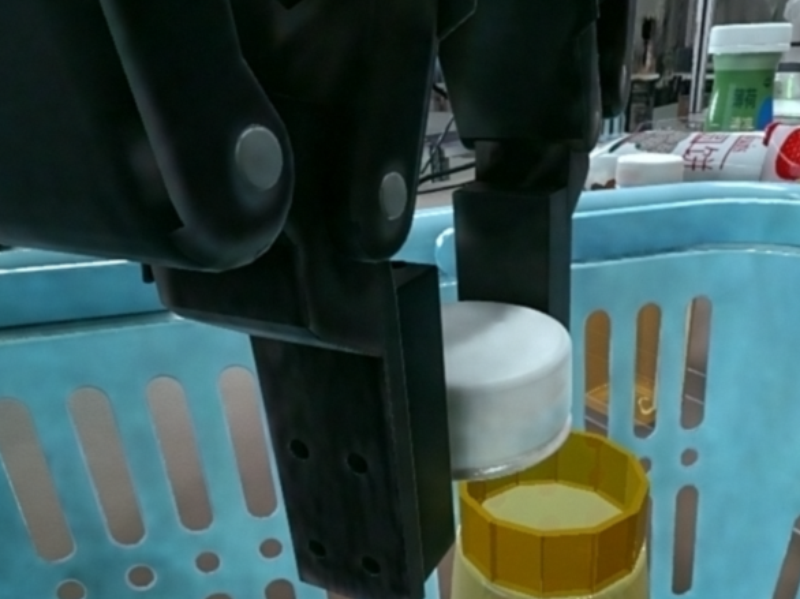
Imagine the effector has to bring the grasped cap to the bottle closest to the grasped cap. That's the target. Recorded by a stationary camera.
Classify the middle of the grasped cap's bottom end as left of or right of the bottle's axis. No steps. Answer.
left

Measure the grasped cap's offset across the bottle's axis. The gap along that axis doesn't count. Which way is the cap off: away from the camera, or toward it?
away

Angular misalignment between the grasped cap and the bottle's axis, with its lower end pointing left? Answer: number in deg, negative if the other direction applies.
0

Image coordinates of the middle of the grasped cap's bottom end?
(464, 421)

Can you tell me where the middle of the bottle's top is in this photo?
(551, 474)

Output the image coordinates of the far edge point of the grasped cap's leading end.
(469, 375)

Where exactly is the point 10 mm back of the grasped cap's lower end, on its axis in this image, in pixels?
(462, 372)

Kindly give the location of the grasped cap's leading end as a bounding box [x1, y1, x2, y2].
[357, 375, 571, 482]

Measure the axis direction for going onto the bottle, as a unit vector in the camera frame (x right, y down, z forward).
[0.03, 0.90, 0.44]

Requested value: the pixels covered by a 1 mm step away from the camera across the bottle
3.3

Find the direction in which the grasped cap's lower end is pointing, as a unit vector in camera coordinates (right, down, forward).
[0.04, 0.90, 0.44]

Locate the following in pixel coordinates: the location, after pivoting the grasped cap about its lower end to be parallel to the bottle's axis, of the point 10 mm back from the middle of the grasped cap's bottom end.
(462, 372)

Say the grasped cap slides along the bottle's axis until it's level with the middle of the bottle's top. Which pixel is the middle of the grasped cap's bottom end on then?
(465, 444)
